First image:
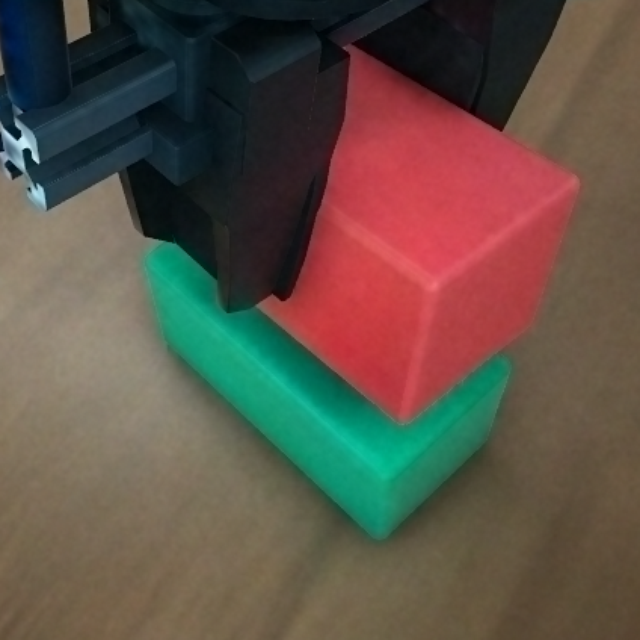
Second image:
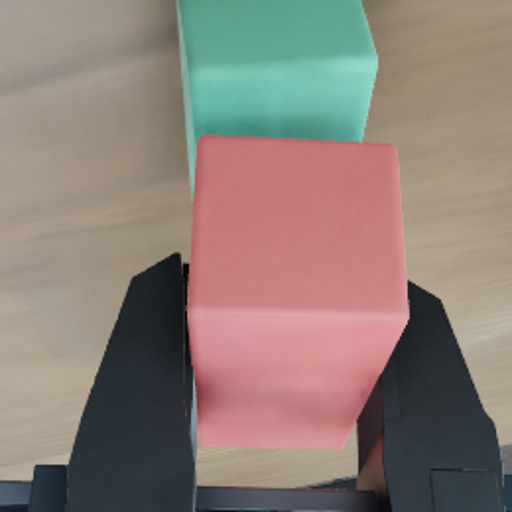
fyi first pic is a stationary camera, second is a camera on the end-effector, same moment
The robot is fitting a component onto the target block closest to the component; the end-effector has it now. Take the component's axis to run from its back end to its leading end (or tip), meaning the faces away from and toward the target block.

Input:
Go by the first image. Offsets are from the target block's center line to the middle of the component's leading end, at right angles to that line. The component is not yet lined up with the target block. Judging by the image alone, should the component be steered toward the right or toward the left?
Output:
Toward the left
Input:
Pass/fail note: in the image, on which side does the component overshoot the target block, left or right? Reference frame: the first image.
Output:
Right
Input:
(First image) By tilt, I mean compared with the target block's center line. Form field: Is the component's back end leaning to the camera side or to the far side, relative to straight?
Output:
The back end leans 9° to the far side.
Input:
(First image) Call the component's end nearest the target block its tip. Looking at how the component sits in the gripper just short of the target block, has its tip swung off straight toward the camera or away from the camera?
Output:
Its tip has swung 9° toward the camera.
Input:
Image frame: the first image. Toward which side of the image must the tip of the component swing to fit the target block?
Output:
Right
